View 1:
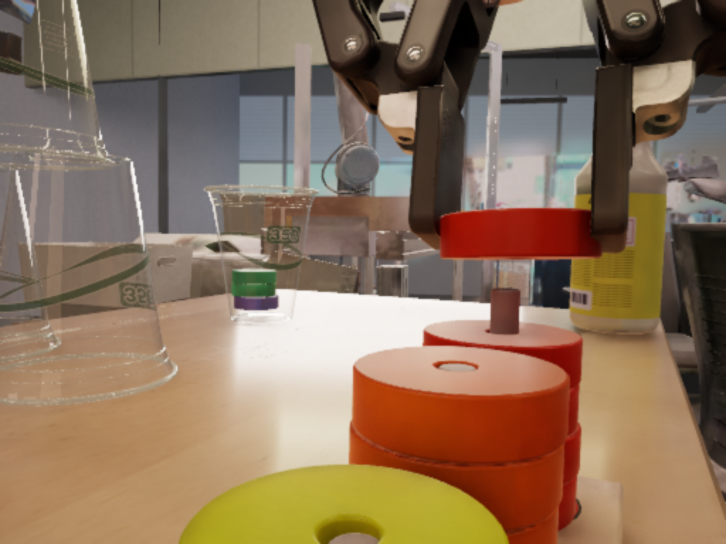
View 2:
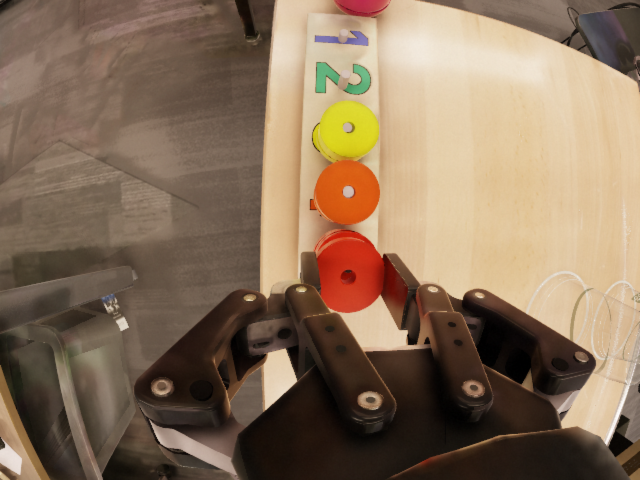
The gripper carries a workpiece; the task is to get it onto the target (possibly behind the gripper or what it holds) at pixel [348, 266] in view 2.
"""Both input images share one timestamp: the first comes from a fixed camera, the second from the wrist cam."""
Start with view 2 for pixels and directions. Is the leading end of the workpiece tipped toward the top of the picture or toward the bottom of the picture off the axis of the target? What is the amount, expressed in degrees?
Up, 3 degrees
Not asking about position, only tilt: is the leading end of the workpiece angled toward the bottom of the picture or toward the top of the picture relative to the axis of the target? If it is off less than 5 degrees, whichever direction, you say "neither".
neither
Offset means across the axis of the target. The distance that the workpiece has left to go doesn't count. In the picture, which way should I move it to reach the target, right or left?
right
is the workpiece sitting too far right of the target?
no
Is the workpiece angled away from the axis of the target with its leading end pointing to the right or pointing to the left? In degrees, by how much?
Left, 3 degrees
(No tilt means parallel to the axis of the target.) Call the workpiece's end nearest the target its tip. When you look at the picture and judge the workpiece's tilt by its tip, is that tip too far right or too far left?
The tip is too far left.
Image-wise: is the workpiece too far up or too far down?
Too far down
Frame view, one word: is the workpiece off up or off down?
down
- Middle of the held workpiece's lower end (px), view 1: x=518, y=258
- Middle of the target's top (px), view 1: x=505, y=288
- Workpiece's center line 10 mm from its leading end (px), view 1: x=518, y=216
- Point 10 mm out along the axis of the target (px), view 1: x=507, y=246
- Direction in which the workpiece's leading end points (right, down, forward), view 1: [0.00, 1.00, 0.00]
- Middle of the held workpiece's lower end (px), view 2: x=346, y=272
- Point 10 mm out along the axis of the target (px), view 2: x=351, y=269
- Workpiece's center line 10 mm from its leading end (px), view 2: x=349, y=277
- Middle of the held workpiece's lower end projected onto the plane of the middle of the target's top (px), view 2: x=344, y=270
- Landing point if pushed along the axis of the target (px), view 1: x=517, y=288
